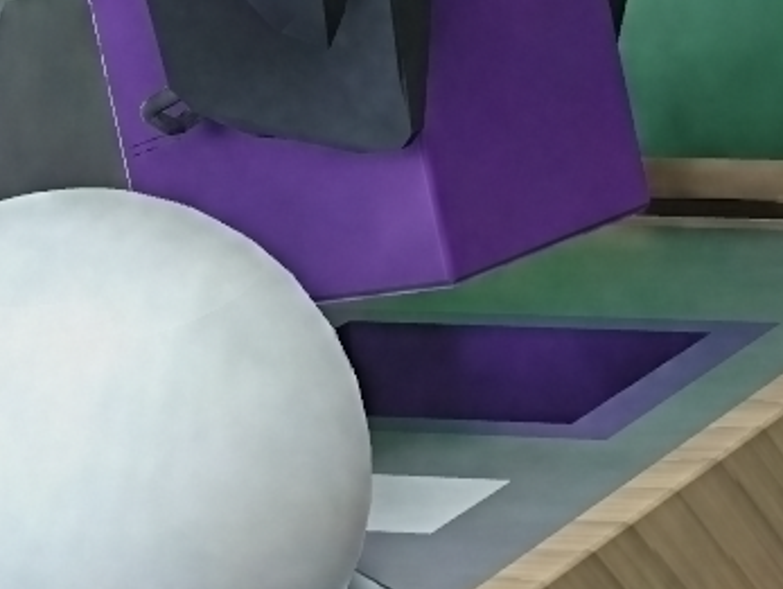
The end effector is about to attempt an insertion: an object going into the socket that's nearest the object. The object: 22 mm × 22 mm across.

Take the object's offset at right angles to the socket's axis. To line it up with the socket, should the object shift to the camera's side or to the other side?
the other side
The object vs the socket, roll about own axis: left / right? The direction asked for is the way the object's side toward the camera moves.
Left
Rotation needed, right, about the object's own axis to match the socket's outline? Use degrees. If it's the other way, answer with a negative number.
11
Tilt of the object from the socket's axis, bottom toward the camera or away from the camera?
Toward
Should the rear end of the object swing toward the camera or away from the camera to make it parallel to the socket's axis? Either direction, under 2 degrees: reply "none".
Toward
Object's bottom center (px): x=408, y=266
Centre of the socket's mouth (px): x=455, y=370
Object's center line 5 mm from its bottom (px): x=390, y=184
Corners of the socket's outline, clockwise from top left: x=184, y=408, x=355, y=319, x=715, y=333, x=565, y=425
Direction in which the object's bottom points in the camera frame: [0.20, 0.98, 0.08]
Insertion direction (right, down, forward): [0.05, 0.99, 0.16]
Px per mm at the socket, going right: 16.1
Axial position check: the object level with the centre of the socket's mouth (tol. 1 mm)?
No
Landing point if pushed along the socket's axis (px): x=416, y=417
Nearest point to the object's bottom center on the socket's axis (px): x=448, y=224
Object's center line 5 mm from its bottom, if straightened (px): x=403, y=184
